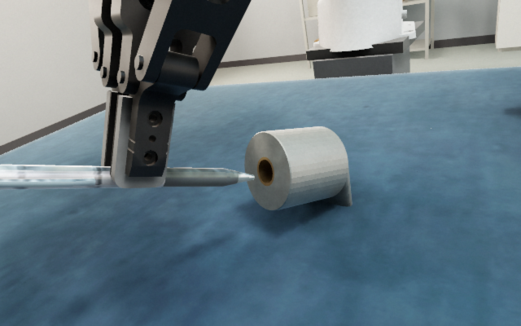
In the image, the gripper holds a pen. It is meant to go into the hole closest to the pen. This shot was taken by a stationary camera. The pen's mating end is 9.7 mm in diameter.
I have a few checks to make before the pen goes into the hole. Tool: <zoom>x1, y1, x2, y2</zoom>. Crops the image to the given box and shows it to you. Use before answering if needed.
<zoom>180, 130, 290, 240</zoom>
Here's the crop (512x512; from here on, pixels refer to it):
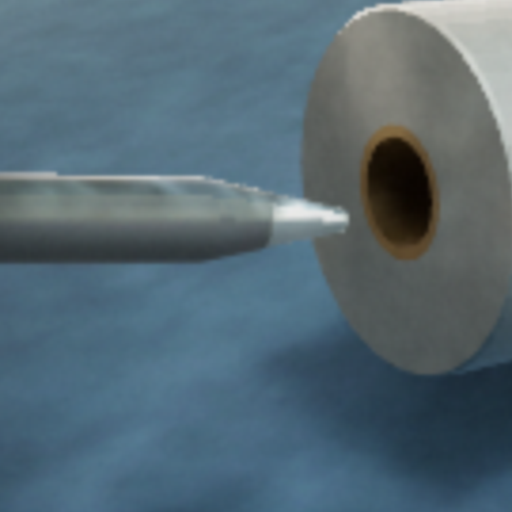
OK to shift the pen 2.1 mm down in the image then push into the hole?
No. That move goes the wrong way. Swing the pen's rear end 8 deg down in the image and 5 deg farther from the camera, pivoting on its leading end. Shift the pen 2.1 mm up in the image. Then push it straight in.
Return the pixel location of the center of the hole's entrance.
[398, 192]
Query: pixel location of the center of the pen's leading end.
[341, 220]
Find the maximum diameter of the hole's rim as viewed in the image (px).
114 px
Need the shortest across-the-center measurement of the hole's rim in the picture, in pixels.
64 px
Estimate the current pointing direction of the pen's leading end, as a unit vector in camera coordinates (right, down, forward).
[0.78, 0.03, 0.62]
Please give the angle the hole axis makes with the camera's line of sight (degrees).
56 deg
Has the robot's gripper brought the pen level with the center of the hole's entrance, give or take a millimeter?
no
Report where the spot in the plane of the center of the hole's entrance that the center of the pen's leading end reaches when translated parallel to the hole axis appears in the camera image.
[401, 209]
